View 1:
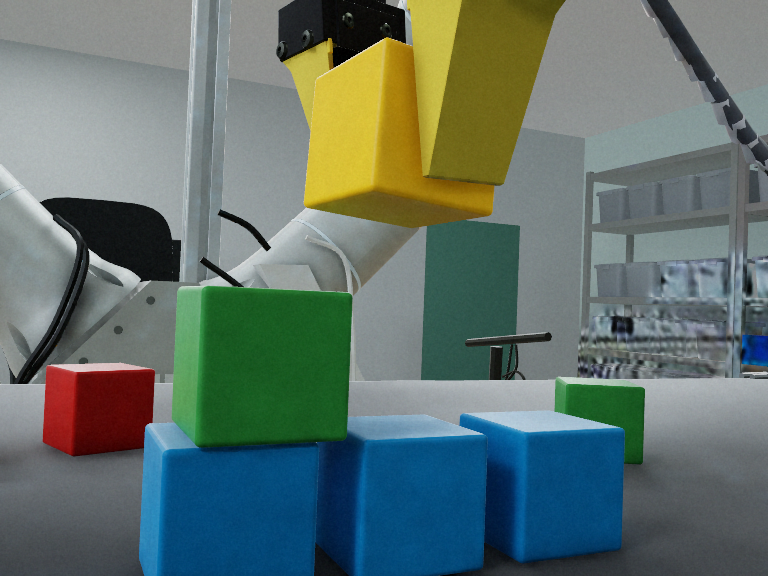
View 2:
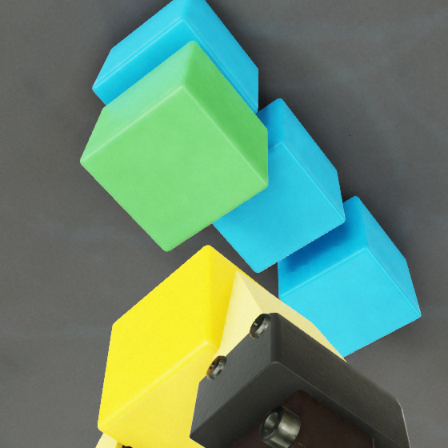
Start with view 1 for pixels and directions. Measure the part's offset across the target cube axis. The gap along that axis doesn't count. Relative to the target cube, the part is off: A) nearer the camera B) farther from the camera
A

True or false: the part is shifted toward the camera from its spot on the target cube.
True

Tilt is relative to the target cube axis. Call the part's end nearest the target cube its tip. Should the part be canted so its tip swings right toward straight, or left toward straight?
Right

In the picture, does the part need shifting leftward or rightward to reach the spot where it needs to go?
It needs shifting rightward.

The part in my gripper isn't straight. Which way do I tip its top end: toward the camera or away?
Toward the camera.
